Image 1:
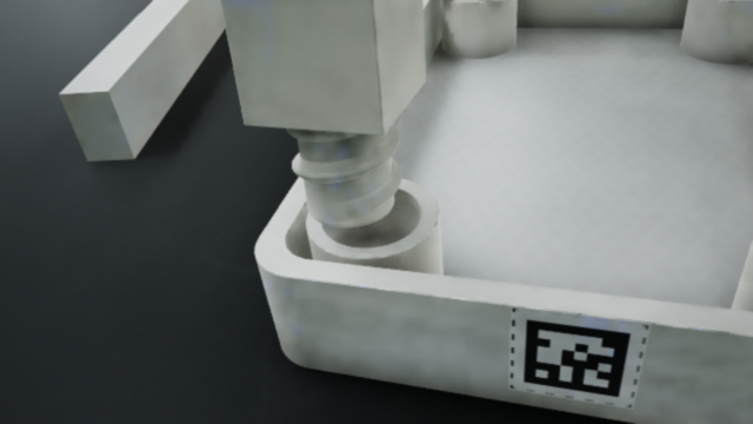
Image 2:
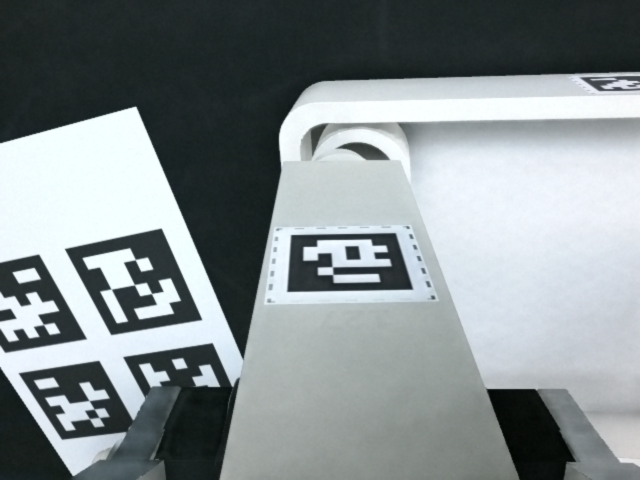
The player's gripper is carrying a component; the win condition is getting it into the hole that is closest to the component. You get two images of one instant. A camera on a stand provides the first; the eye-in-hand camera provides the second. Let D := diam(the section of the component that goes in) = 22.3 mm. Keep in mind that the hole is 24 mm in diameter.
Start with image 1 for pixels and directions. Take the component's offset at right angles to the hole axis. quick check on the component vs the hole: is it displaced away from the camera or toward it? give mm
toward the camera, 3.9 mm

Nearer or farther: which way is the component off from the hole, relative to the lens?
Nearer

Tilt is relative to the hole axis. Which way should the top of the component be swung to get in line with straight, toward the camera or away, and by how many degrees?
Toward the camera, 6°

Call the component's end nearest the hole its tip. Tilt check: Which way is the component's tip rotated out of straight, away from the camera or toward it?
The tip is rotated 6° toward the camera.

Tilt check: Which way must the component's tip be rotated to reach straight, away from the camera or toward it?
The tip must be rotated 6° away from the camera.

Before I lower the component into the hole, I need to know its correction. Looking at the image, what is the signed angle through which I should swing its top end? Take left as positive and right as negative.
2°

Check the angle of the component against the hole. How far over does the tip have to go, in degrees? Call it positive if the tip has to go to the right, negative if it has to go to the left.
+2°

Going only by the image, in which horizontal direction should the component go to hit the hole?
Rightward

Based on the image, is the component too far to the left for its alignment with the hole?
Yes
